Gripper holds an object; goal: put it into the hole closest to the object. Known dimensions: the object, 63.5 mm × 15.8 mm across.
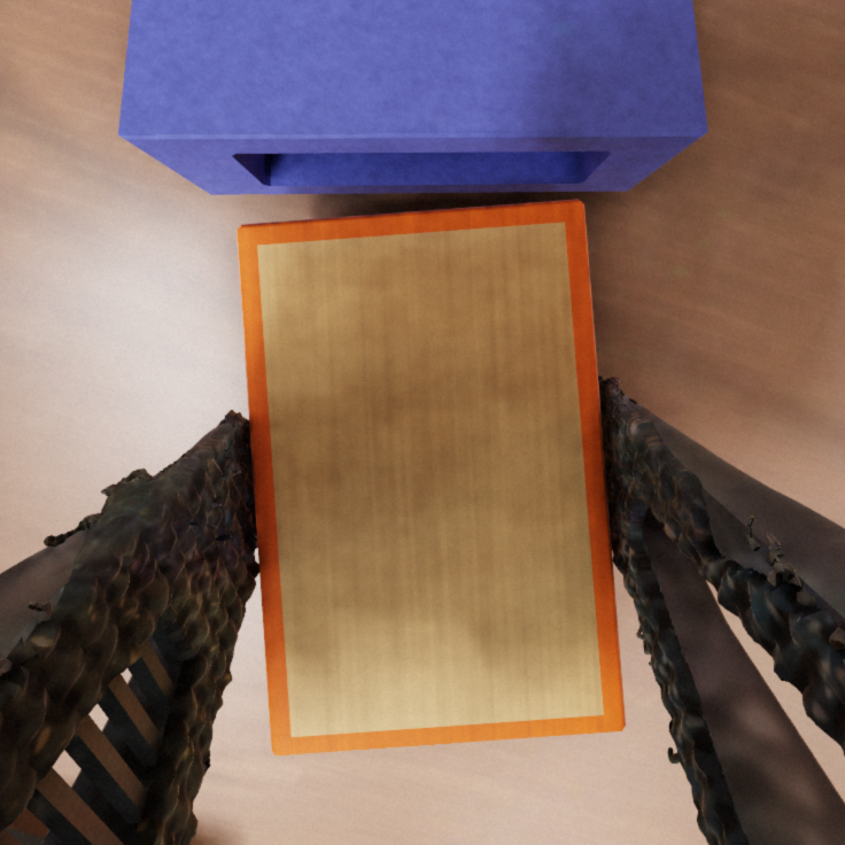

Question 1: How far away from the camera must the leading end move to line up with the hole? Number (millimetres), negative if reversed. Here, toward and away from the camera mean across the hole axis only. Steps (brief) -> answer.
Leading end at [412, 215], hole at [424, 170]
Gap along the axis ≈ 7.2 mm
Pushed straight in, it lands at [412, 180]
Its miss has a component of 10.3 px further from the camera
Scale that way ≈ 1.75 px/mm
Offset = 10.3 / 1.75 = 5.9 mm
Answer: -5.9
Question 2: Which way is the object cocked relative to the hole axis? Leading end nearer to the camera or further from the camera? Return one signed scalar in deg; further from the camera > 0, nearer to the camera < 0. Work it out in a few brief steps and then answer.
If it were straight, the object would be seen about 75° from end-on
It's seen about 84° from end-on
Its rear end leans 84 - 75 = 9° further from the camera, so its leading end points nearer to the camera
Answer: -9
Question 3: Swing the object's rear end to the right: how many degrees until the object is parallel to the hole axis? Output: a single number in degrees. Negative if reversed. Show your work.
Leading end at [412, 215]
50 mm back along its center line: [431, 471]
If it were straight, that would be at [414, 487]
The difference has a component of 17.3 px to the right
At about 5.36 px/mm, that's 17.3 / 5.36 = 3.2 mm
Its rear end leans asin(3.2 / 50) = 4° that way, so its leading end points to the left
Answer: -4
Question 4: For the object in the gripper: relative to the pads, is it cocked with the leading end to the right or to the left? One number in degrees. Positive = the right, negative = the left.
-1
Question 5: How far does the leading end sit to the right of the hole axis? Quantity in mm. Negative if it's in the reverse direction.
-2.4
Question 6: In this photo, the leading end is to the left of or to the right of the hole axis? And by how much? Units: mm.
Left, 2.4 mm
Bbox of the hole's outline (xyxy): [229, 151, 613, 186]
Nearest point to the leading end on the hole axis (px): [424, 207]
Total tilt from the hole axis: 9°
